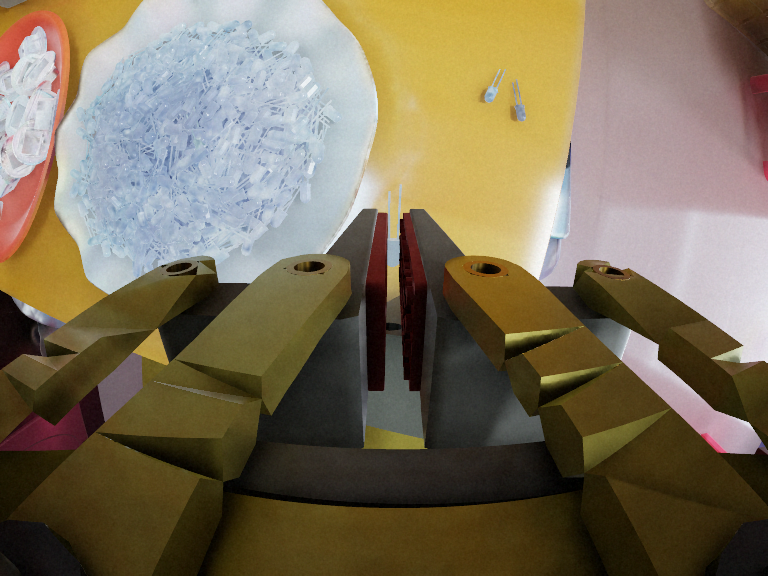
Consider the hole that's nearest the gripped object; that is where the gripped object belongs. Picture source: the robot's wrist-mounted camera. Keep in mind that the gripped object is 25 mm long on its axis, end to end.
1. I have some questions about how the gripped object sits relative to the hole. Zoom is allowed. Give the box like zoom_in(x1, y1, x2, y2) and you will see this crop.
zoom_in(220, 150, 490, 420)
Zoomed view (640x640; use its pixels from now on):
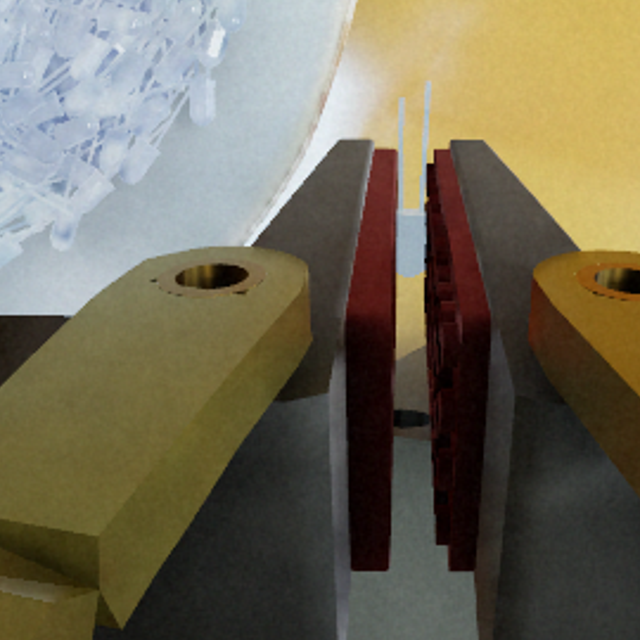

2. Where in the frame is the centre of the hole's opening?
(401, 418)

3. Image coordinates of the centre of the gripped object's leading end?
(408, 276)

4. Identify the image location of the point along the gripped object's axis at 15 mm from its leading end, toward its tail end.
(413, 161)

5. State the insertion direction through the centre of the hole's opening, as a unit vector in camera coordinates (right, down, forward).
[-0.02, 0.98, 0.19]

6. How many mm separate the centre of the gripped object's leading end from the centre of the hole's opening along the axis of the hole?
21.1 mm

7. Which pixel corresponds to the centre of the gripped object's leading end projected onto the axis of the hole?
(405, 270)

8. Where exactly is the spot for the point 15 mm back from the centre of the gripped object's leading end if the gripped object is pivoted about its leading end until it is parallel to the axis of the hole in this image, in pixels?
(411, 161)

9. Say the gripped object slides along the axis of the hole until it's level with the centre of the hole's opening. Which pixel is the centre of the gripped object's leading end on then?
(404, 432)

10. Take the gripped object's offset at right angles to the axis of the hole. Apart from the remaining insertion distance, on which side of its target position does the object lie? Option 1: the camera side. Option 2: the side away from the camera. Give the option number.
1

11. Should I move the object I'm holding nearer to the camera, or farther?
I should move it farther.
